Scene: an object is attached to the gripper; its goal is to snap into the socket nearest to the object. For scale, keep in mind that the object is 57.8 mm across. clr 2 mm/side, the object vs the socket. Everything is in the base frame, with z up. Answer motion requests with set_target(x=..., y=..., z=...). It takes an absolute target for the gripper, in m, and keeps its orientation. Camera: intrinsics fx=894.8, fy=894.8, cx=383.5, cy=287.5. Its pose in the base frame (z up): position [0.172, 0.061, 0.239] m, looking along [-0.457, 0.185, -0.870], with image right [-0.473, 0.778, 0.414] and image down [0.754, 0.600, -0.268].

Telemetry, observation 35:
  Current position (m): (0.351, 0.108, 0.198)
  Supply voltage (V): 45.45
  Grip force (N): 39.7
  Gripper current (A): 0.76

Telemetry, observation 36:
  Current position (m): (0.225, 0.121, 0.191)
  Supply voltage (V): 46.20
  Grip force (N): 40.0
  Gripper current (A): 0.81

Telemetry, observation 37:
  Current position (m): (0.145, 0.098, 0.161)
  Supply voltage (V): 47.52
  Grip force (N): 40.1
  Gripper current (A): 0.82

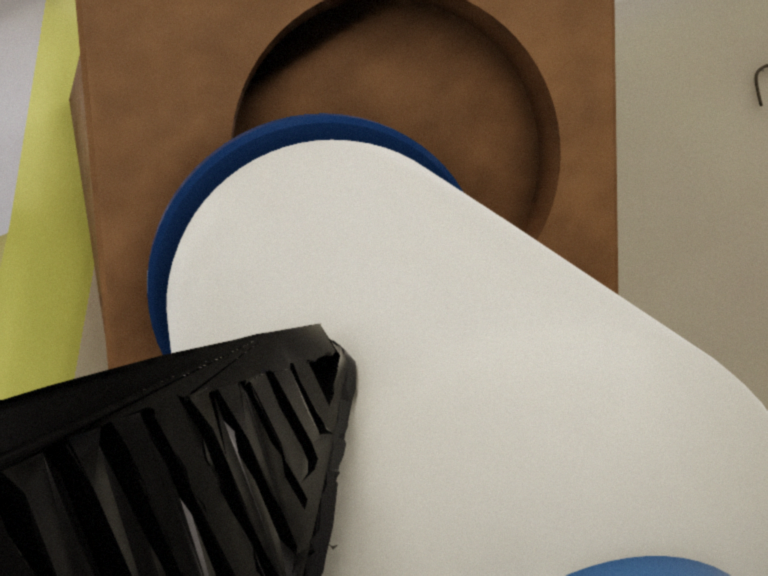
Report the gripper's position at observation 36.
(0.225, 0.121, 0.191)

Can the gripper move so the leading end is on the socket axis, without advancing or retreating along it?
set_target(x=0.121, y=0.097, z=0.174)

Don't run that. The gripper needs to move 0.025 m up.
set_target(x=0.145, y=0.098, z=0.186)
